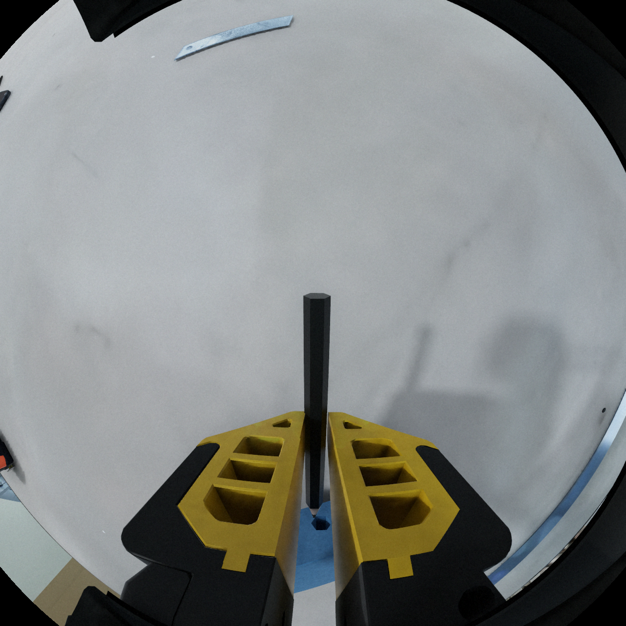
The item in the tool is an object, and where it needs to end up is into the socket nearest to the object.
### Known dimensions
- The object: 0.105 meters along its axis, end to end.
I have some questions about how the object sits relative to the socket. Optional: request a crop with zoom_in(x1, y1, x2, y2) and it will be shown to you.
zoom_in(270, 470, 370, 570)
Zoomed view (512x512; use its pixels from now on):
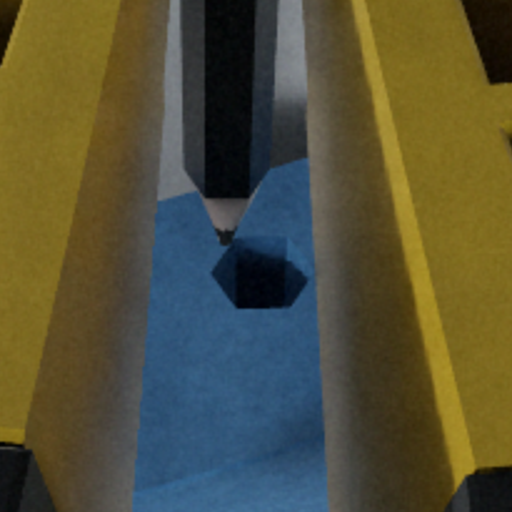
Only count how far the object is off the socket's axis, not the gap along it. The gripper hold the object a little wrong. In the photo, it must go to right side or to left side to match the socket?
Right side
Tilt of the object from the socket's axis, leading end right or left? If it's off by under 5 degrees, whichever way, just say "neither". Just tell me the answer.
neither
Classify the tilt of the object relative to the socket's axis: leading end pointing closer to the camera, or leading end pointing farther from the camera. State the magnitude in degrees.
farther, 0.2 degrees
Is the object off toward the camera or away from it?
toward
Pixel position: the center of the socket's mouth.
(262, 272)
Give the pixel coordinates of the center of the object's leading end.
(225, 241)
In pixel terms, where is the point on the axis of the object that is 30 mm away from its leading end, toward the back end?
(228, 55)
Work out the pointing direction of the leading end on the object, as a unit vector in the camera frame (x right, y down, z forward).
[-0.01, 0.95, 0.30]
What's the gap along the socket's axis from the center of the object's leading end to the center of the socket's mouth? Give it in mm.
10.2 mm
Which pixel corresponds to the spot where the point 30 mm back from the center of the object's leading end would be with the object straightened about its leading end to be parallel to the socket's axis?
(224, 54)
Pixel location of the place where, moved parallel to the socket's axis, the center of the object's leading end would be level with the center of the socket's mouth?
(225, 290)
